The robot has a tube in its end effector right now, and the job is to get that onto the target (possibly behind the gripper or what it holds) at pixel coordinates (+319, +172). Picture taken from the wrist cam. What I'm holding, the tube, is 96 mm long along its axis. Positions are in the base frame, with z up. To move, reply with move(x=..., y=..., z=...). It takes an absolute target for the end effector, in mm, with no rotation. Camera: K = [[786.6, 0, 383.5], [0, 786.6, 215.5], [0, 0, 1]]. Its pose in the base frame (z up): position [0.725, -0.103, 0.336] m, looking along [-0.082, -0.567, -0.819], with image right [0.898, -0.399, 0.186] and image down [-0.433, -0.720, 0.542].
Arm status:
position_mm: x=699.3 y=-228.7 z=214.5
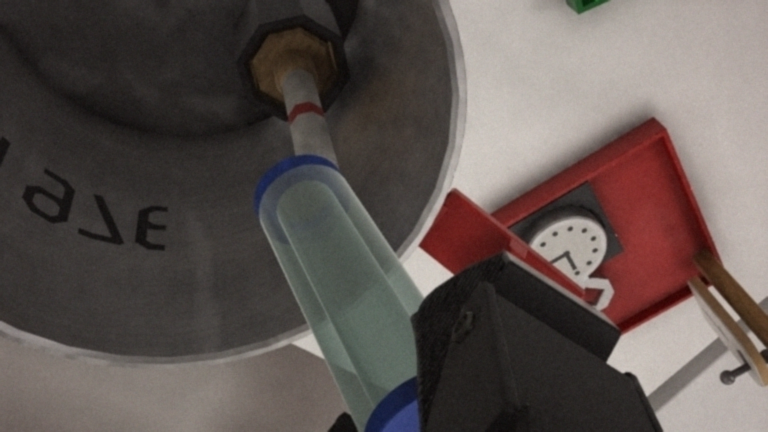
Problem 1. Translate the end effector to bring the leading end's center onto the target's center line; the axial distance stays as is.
move(x=706.5, y=-229.8, z=214.5)
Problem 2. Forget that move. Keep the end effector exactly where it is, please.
move(x=699.3, y=-228.7, z=214.5)
